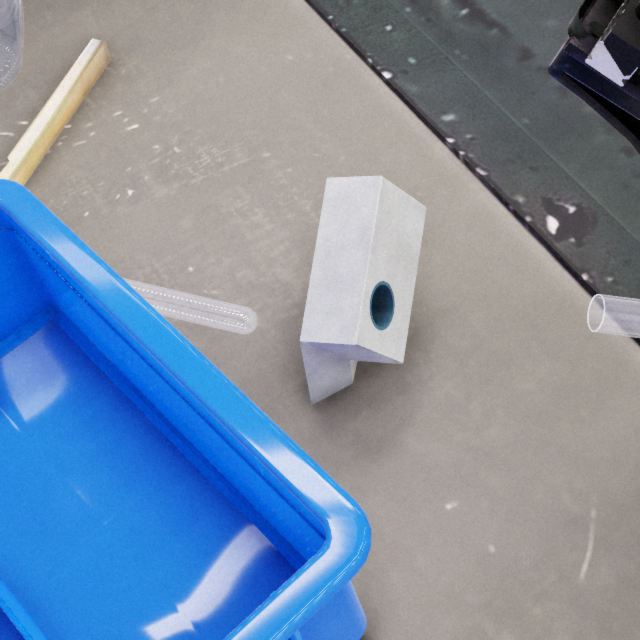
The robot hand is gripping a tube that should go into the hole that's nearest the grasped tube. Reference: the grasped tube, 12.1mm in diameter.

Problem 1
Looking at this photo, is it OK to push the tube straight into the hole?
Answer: No. Tilt the tube's back end 5° up in the image and 6° away from the camera, pivoting on its leading end. Then push it straight in.
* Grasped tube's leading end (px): (595, 312)
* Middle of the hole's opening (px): (382, 305)
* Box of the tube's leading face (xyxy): [587, 293, 604, 331]
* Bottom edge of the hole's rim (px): (381, 327)
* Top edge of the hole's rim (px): (383, 284)
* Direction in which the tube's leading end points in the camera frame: [-0.76, -0.13, 0.63]
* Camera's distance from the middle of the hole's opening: 37.1 cm
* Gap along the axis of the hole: 78 mm
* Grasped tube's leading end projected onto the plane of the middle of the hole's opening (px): (381, 304)
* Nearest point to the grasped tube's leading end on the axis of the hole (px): (596, 314)
